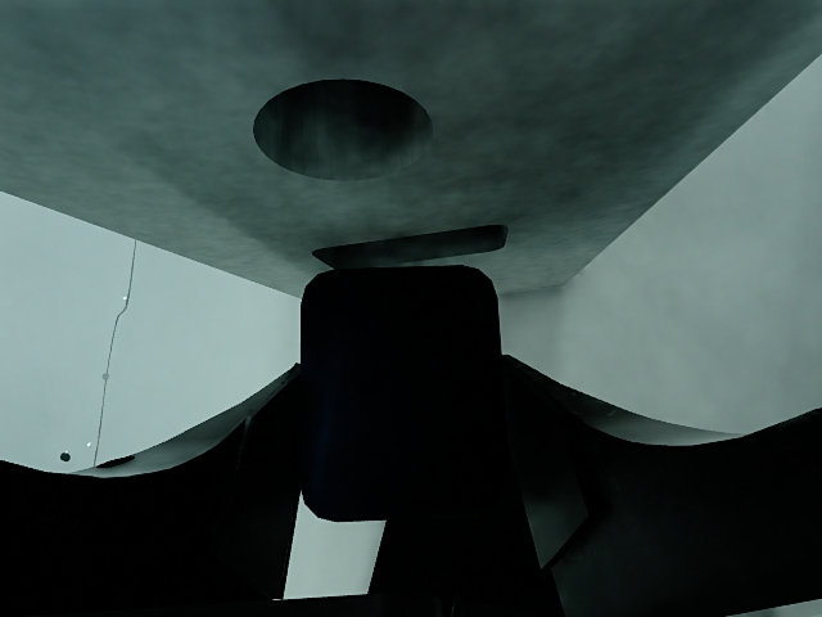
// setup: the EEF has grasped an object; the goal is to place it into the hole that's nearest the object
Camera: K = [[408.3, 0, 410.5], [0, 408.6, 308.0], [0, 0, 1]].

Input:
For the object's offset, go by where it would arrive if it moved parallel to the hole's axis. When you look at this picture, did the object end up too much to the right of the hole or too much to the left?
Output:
left
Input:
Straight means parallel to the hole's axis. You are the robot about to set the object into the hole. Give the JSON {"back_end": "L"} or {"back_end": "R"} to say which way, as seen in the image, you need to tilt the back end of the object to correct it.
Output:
{"back_end": "R"}
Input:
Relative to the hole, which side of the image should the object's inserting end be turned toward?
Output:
Left
